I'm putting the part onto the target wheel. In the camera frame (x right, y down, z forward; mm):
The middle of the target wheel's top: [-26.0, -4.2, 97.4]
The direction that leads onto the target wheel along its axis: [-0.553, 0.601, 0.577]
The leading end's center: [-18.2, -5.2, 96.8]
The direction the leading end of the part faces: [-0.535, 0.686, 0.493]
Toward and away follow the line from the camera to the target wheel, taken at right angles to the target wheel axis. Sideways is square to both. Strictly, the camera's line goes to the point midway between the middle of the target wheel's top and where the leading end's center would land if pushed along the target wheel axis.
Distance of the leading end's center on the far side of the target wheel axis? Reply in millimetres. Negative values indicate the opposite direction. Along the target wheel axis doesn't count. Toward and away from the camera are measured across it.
1.7

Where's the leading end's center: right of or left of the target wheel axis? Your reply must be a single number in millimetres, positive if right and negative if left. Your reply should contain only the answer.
5.7

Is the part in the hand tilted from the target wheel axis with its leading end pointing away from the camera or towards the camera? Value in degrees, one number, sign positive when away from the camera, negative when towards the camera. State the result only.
-6.5
